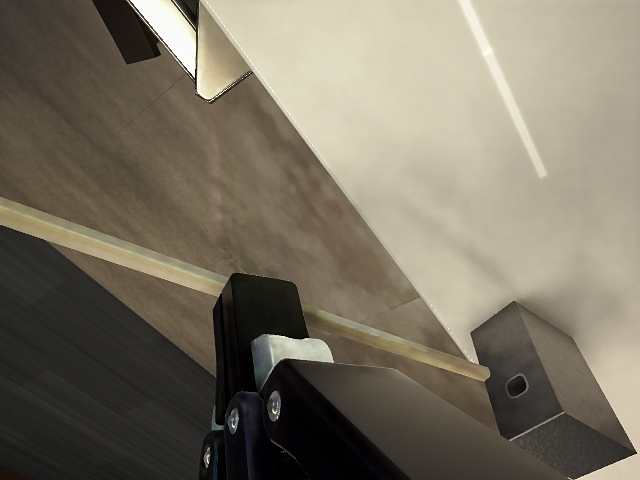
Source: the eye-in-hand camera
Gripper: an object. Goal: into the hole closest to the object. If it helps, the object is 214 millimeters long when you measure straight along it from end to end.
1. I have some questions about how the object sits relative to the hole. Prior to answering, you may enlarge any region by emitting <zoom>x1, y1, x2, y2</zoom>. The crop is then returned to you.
<zoom>420, 310, 560, 450</zoom>
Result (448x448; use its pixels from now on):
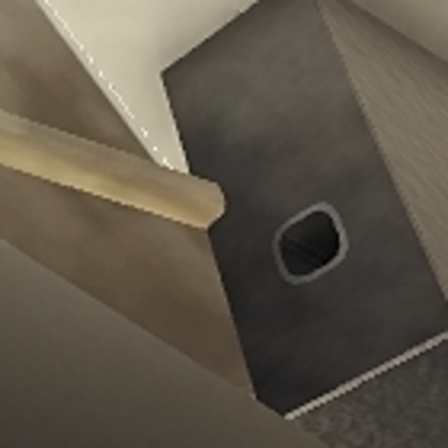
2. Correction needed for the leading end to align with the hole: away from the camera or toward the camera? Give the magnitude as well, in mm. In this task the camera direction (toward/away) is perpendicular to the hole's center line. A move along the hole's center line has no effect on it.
away, 0.4 mm
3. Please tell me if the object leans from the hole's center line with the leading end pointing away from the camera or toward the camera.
away
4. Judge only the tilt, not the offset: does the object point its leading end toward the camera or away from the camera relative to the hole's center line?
away
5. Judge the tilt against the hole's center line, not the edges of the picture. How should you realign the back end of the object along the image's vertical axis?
Tilt it up
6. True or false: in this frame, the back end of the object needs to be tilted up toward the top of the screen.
True
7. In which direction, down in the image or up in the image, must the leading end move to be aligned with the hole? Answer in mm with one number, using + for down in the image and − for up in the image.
-1.9
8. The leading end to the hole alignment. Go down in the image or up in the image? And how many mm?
up, 1.9 mm
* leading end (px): (207, 205)
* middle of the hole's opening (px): (309, 243)
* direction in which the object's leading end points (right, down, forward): [0.88, 0.36, 0.31]
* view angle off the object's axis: 46 degrees
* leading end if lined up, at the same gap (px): (212, 189)
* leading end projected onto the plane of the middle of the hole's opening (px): (304, 259)
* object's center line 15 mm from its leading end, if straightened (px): (113, 153)
